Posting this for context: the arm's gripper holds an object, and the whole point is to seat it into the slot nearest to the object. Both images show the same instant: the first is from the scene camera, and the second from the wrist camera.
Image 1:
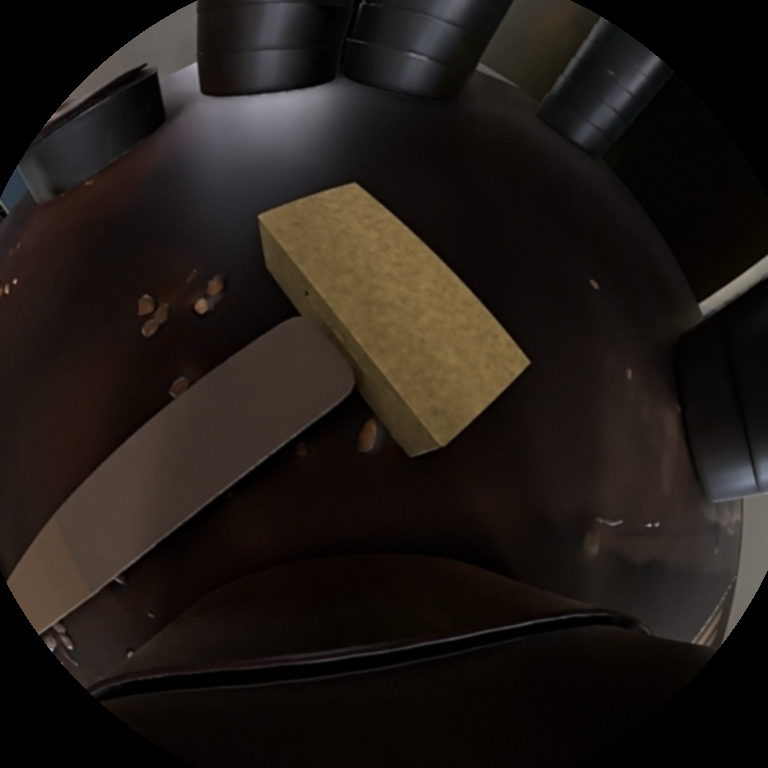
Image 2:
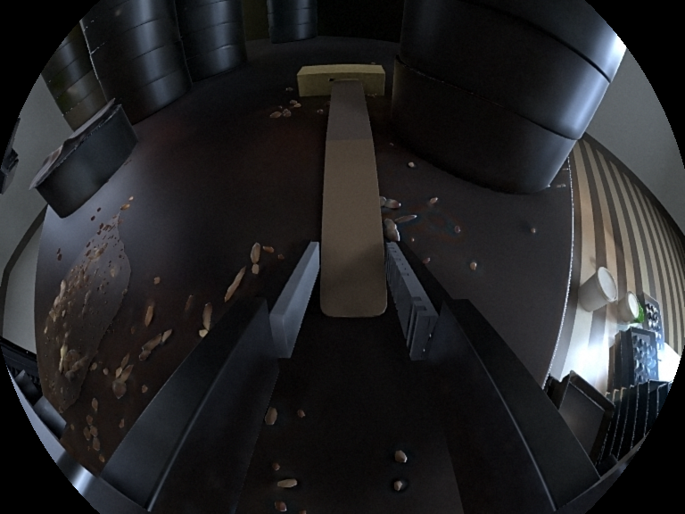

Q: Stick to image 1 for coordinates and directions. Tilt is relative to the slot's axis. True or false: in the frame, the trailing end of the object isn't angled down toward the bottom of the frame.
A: False
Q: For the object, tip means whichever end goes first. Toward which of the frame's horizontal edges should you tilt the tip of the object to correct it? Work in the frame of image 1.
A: Toward the bottom edge
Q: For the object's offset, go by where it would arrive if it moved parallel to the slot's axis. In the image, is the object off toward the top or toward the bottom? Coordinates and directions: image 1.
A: Bottom
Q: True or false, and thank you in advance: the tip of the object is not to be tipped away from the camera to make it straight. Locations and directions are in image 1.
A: False
